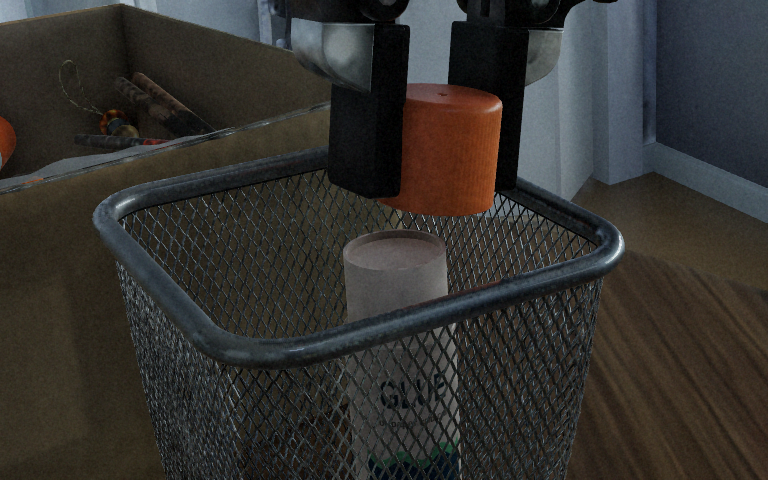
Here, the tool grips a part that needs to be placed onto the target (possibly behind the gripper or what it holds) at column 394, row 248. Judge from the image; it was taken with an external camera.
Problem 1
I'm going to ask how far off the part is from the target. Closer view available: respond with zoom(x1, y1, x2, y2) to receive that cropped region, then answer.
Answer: zoom(280, 20, 630, 370)
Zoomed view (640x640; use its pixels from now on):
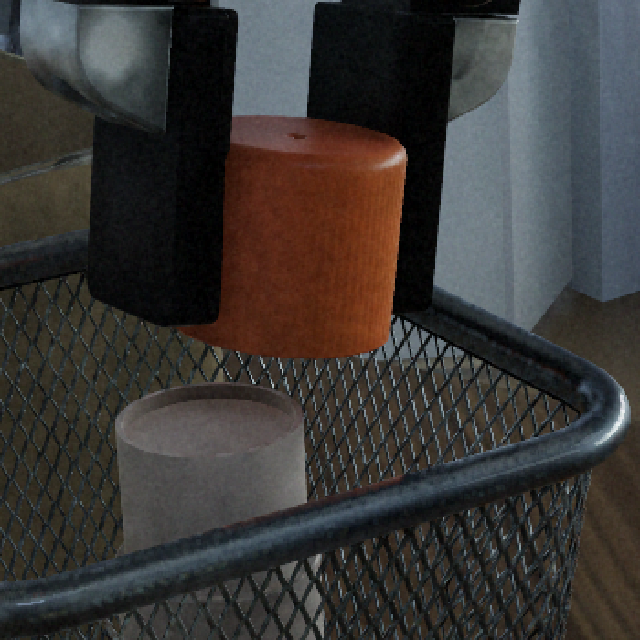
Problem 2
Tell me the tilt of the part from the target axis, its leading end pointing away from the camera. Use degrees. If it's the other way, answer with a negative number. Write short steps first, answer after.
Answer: If it were straight, the part would be seen about 69° from end-on
It's seen about 74° from end-on
Its top leans 74 - 69 = 5° farther from the camera, so its leading end points closer to the camera
Final answer: -5
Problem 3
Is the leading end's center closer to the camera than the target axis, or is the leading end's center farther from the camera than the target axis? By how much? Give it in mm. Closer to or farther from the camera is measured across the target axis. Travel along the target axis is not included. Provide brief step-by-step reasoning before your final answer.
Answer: Leading end at [279, 326], target at [208, 417]
Gap along the axis ≈ 11.1 mm
Pushed straight on, it lands at [282, 407]
Its miss has a component of 6.5 px farther from the camera
Scale that way ≈ 3.16 px/mm
Offset = 6.5 / 3.16 = 2.1 mm
Final answer: 2.1 mm farther
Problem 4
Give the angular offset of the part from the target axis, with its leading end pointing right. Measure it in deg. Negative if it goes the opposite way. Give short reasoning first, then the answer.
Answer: Leading end at [279, 326]
20 mm back along its center line: [293, 170]
If it were straight, that would be at [272, 174]
The difference has a component of 21.8 px right
At about 8.17 px/mm, that's 21.8 / 8.17 = 2.7 mm
Its top leans asin(2.7 / 20) = 8° that way, so its leading end points left
Final answer: -8
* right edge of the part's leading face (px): [388, 334]
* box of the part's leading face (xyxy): [169, 296, 388, 359]
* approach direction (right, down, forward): [0.06, 0.92, 0.40]
